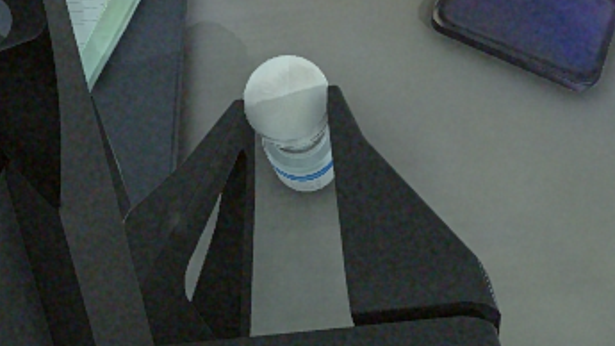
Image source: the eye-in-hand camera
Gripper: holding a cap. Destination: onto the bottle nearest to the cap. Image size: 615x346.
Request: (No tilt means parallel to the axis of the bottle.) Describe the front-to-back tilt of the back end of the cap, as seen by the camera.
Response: Leaning toward the camera
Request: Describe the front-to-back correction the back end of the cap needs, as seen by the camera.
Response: Leaning away from the camera
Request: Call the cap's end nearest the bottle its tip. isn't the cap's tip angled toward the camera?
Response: no
